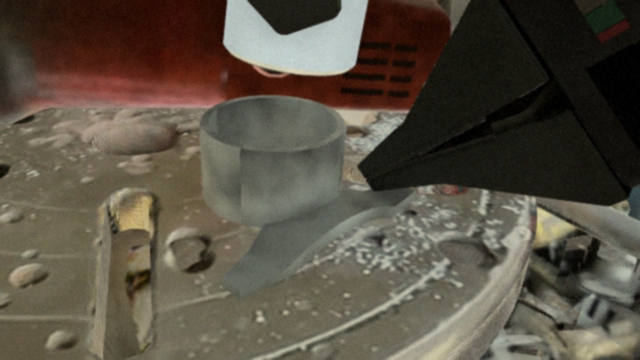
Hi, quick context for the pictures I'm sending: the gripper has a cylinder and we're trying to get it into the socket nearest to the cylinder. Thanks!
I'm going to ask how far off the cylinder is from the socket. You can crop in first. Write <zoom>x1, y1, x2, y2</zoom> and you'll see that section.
<zoom>200, 0, 470, 270</zoom>
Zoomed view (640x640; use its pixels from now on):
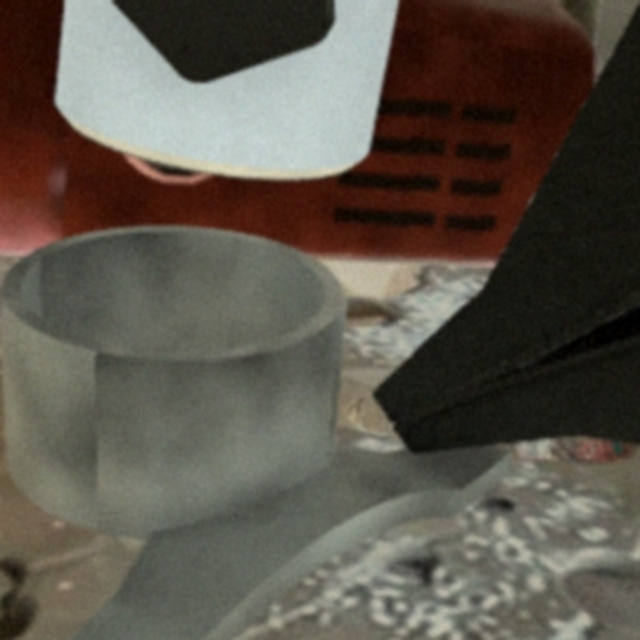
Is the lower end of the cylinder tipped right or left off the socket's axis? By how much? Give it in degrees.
6.8° left
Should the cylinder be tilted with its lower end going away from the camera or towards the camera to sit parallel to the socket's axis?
away
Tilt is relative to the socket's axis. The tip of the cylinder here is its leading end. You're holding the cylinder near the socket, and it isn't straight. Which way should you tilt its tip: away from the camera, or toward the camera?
away
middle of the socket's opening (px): (174, 286)
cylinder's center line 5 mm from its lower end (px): (218, 91)
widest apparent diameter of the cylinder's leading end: 314 px
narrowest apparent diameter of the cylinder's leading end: 75 px
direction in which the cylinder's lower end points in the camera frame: [-0.17, 0.90, 0.41]
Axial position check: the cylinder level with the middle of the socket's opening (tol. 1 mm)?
no
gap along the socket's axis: 18 mm
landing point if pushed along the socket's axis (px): (207, 285)
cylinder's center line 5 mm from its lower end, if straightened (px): (213, 91)
